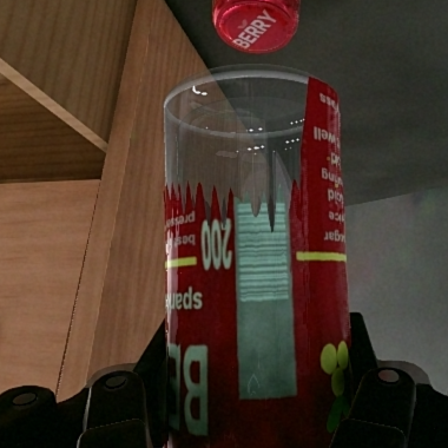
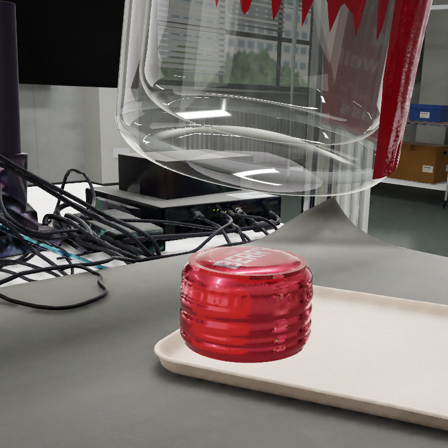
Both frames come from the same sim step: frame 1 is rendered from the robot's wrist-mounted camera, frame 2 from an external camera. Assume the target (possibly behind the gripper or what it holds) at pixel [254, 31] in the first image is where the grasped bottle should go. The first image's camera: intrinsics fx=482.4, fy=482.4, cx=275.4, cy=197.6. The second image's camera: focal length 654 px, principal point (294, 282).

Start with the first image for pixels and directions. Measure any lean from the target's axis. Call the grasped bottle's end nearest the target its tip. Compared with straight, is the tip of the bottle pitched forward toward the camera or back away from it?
The tip is pitched forward toward the camera.

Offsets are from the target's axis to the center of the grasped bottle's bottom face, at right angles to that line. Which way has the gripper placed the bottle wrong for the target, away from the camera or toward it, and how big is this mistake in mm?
Away from the camera, 4.9 mm.

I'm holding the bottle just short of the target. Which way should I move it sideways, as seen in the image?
Left.

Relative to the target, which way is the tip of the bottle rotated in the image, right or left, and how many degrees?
Left, 6 degrees

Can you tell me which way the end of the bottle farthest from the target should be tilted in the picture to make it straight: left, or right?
Left

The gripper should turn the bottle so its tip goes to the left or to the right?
So the tip goes to the right.
